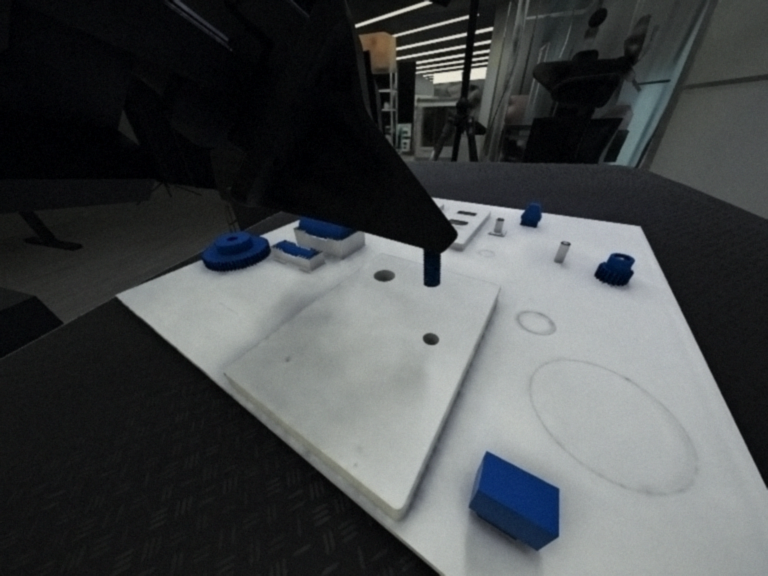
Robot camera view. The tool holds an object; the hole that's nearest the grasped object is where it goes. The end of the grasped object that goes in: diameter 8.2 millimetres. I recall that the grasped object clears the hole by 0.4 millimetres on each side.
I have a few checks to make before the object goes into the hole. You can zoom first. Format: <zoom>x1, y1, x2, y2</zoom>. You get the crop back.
<zoom>350, 240, 490, 380</zoom>
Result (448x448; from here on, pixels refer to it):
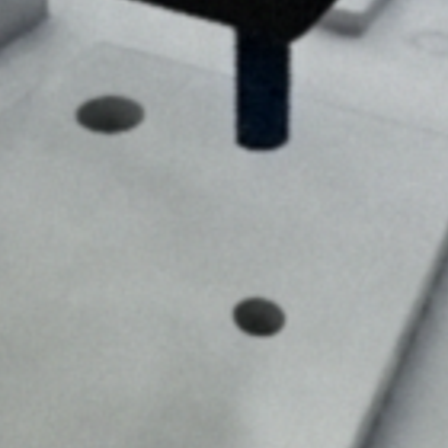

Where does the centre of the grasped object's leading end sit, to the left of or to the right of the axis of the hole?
Left

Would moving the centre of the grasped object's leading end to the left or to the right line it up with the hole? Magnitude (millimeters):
2.6 mm right

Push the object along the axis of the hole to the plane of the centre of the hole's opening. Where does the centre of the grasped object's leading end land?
[245, 301]

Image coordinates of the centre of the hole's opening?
[259, 316]

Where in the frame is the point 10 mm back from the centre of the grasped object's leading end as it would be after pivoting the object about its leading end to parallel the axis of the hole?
[267, 84]

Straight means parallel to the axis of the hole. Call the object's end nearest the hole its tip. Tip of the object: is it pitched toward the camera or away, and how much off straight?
Toward, 9°

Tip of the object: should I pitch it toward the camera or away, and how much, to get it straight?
Away, 9°

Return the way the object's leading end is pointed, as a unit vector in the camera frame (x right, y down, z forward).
[0.08, 0.90, 0.43]

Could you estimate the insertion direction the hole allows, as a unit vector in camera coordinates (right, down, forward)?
[0.03, 0.82, 0.58]

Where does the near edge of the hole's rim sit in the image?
[257, 335]

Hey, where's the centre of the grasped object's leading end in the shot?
[262, 140]

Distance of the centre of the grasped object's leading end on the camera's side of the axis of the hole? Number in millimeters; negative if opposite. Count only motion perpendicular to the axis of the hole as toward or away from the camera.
-3.1

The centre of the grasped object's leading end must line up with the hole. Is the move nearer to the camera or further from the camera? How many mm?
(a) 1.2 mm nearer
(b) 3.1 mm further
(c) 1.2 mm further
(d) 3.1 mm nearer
d

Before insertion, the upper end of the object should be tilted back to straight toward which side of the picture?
Right
